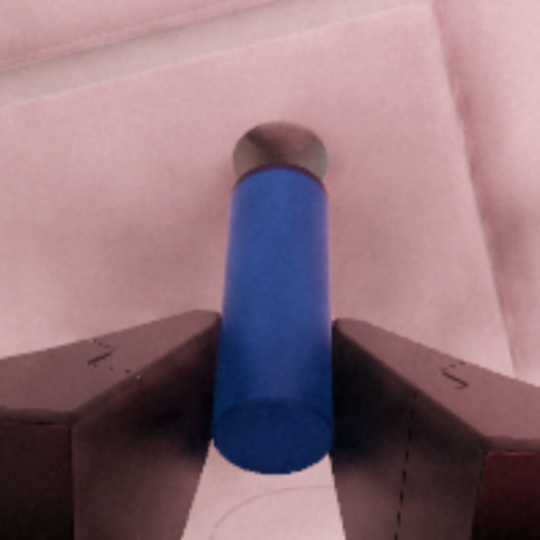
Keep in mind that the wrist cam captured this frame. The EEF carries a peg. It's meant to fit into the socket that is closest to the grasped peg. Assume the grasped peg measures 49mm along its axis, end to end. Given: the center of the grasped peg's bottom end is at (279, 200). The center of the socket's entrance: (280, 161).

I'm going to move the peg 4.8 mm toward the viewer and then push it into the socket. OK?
No. That move goes the wrong way. Shift the peg 4.8 mm away from the viewer. Then slide it straight in.

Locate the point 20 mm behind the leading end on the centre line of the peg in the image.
(277, 284)

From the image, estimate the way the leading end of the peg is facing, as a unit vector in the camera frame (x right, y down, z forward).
[0.02, -0.69, 0.73]

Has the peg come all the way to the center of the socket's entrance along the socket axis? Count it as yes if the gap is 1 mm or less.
No

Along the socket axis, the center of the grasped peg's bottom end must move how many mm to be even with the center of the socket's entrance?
16.4 mm

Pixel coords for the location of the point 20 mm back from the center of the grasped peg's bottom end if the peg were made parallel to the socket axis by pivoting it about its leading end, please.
(274, 285)

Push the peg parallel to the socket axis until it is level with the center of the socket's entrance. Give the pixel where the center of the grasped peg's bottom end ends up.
(282, 139)

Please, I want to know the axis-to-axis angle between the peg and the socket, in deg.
1
